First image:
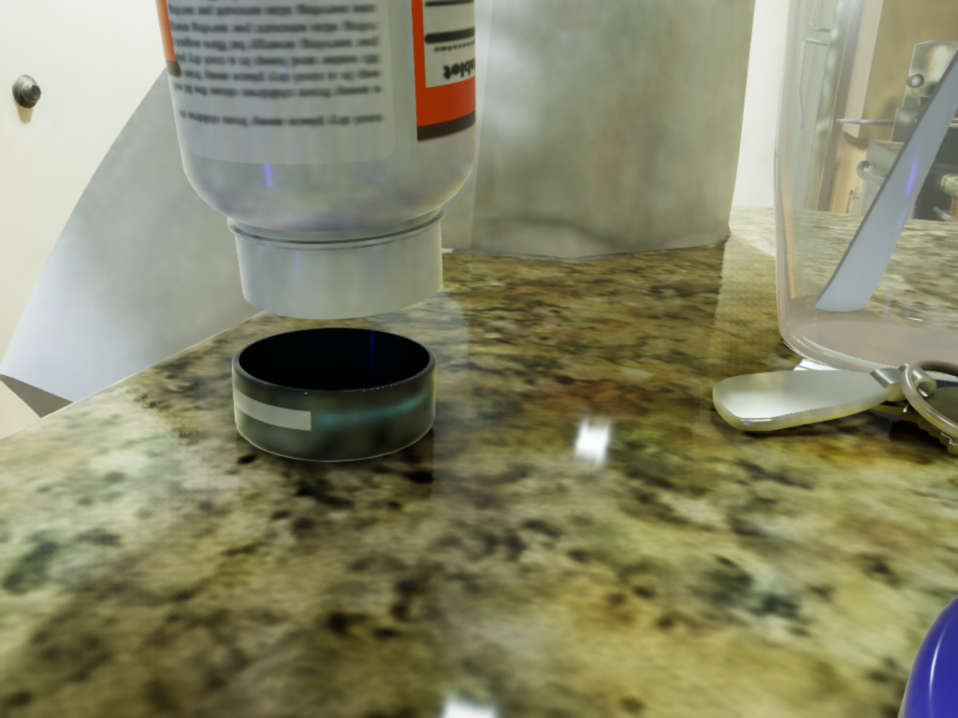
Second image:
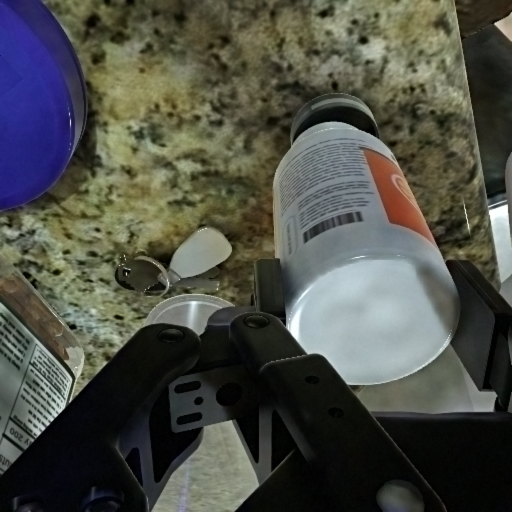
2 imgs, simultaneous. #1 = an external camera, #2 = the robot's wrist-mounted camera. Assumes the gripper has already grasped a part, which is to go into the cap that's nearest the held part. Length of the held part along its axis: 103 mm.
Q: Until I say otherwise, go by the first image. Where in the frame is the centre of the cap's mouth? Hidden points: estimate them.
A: (336, 356)

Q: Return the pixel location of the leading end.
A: (344, 282)

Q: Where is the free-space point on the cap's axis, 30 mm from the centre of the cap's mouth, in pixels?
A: (334, 204)

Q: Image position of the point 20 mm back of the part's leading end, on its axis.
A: (334, 175)

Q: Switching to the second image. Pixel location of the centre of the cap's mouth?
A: (335, 146)

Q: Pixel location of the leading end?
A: (330, 162)

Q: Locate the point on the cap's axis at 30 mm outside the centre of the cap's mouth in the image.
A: (344, 184)

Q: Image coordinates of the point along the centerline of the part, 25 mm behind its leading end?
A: (336, 190)

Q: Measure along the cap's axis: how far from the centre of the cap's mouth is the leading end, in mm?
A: 16 mm

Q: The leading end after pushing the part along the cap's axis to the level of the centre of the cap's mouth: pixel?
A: (325, 143)

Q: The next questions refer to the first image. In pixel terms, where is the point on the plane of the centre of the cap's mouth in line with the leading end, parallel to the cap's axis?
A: (344, 364)

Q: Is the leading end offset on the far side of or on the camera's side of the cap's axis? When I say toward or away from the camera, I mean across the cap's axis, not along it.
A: camera's side

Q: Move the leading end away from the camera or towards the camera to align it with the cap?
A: away

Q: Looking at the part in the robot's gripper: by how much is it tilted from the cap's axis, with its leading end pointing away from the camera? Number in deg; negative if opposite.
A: +5

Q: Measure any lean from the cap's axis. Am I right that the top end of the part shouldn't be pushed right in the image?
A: No

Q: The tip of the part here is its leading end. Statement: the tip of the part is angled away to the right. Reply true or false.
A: true

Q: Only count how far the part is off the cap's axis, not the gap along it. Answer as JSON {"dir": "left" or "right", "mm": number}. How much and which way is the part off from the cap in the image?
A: {"dir": "right", "mm": 2}

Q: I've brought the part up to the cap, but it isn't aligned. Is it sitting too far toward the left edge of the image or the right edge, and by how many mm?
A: The right edge, 2 mm

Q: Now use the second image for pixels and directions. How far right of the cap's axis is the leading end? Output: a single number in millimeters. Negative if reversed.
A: -4

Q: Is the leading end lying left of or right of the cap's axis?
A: left

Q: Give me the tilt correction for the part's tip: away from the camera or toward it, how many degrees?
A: Toward the camera, 7°

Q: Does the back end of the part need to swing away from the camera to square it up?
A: Yes

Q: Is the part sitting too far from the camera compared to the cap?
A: No
